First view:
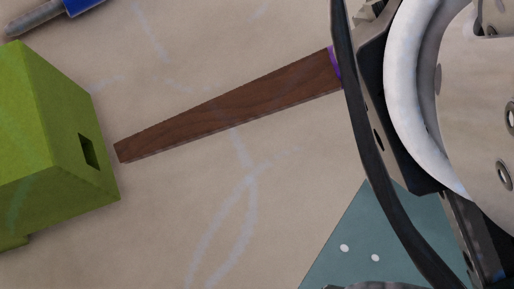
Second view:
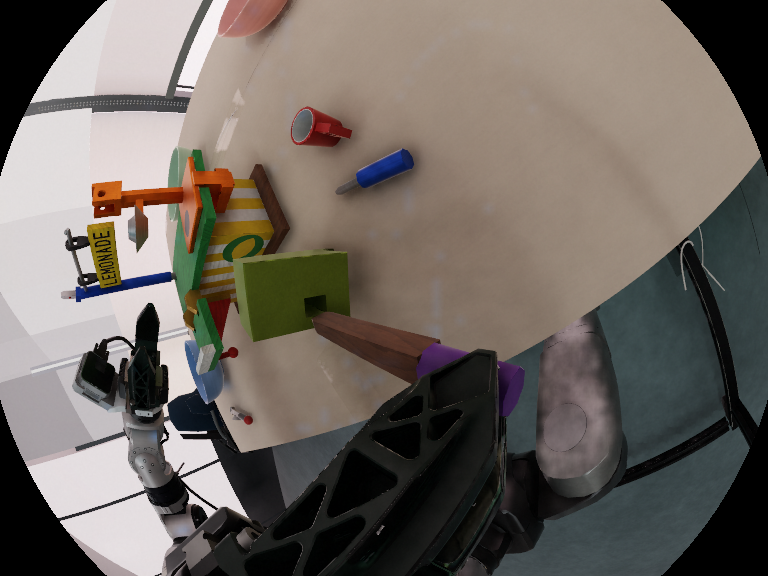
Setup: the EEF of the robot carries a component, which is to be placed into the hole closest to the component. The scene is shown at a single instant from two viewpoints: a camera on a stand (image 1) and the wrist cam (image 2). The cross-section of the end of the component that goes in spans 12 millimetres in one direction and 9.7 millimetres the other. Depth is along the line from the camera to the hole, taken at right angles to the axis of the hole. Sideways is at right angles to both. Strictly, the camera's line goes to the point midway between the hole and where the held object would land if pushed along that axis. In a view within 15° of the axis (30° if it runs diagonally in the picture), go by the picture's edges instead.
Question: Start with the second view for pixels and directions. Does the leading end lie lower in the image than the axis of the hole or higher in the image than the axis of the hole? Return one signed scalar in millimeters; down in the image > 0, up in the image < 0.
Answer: +5.9
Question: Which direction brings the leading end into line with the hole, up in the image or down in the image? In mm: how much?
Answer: Up, 5.9 mm
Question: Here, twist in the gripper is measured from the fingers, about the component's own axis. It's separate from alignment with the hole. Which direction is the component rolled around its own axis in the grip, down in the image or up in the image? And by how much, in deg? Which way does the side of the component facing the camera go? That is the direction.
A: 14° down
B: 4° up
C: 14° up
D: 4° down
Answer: C
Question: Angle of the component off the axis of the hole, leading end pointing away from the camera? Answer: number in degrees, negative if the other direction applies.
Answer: -1
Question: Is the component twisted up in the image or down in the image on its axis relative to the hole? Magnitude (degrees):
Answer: Down, 12°
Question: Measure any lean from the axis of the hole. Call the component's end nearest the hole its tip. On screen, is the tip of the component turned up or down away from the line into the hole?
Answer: down
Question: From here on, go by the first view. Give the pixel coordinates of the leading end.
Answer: (119, 154)
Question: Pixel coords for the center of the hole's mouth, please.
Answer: (89, 152)
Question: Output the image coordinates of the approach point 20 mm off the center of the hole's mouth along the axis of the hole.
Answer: (145, 130)
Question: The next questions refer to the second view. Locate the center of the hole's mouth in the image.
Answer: (315, 306)
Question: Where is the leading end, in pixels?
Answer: (320, 320)
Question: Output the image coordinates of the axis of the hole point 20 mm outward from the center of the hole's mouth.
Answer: (333, 314)
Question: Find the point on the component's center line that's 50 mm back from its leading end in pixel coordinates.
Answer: (383, 346)
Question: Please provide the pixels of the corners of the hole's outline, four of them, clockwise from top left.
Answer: (303, 298), (325, 294), (327, 313), (305, 317)
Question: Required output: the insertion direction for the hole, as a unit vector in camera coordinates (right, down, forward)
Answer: [-0.63, -0.15, 0.76]
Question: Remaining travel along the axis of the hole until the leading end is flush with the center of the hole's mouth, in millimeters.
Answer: 10.1 mm
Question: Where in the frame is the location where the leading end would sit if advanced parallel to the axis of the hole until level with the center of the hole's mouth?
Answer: (312, 316)
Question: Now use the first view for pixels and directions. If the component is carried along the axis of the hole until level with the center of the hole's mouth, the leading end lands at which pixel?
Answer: (90, 165)
